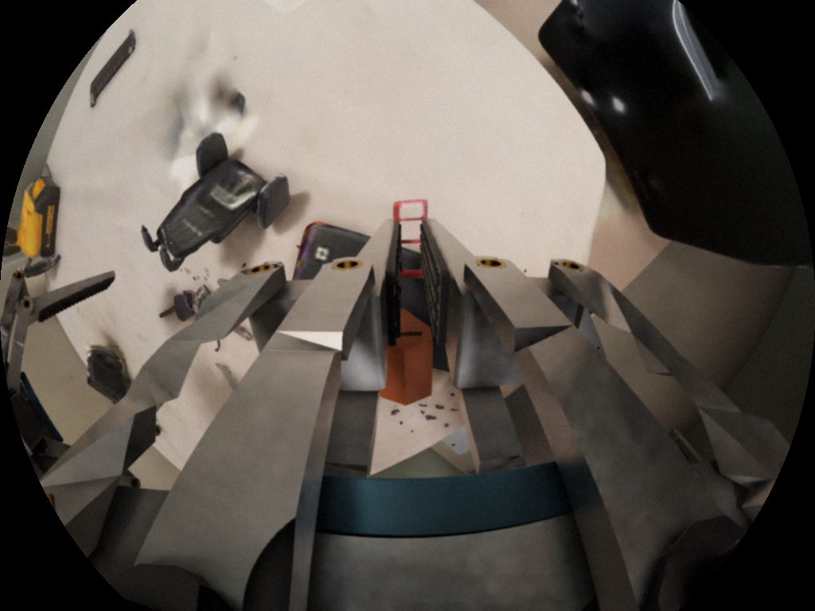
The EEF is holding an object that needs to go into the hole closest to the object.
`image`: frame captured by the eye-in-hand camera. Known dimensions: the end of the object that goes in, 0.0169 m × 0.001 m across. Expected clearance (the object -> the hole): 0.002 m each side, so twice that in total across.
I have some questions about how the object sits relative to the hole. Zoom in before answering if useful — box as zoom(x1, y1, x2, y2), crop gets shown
zoom(250, 180, 490, 420)
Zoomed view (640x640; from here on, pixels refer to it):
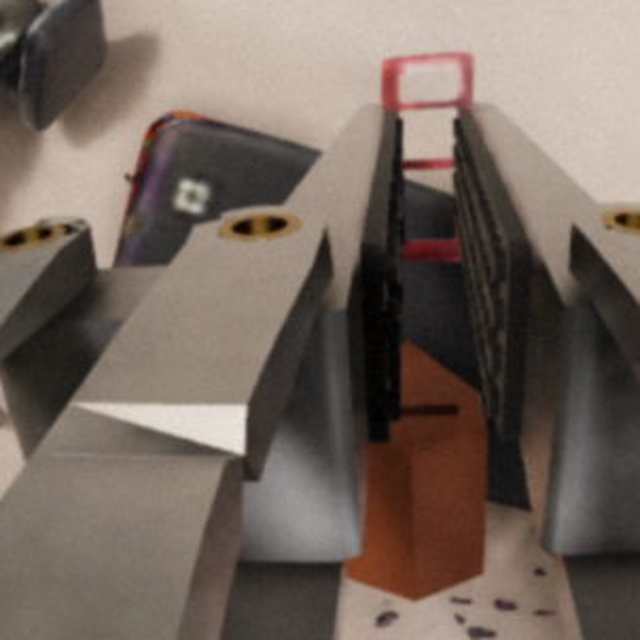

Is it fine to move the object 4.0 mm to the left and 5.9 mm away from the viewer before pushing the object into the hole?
No. Tilt the object's back end 7.6 degrees away from the viewer, pivoting on its leading end. Roll it 5.0 degrees anticlockwise, as seen from its back end. Then make that move, and push it straight in.

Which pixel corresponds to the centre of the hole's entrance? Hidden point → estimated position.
[410, 411]

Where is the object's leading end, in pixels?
[426, 262]

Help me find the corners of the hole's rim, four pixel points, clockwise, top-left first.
[361, 407], [458, 404], [460, 414], [360, 417]

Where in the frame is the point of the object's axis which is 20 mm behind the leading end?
[423, 159]

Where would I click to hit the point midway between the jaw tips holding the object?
[428, 166]

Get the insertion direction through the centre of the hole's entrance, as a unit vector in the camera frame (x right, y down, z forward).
[0.02, 0.94, 0.34]

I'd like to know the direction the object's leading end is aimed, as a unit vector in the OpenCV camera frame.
[0.03, 0.88, 0.46]

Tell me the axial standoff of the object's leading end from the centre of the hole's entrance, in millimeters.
34.0 mm

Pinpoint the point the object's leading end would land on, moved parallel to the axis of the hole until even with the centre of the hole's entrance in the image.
[429, 423]
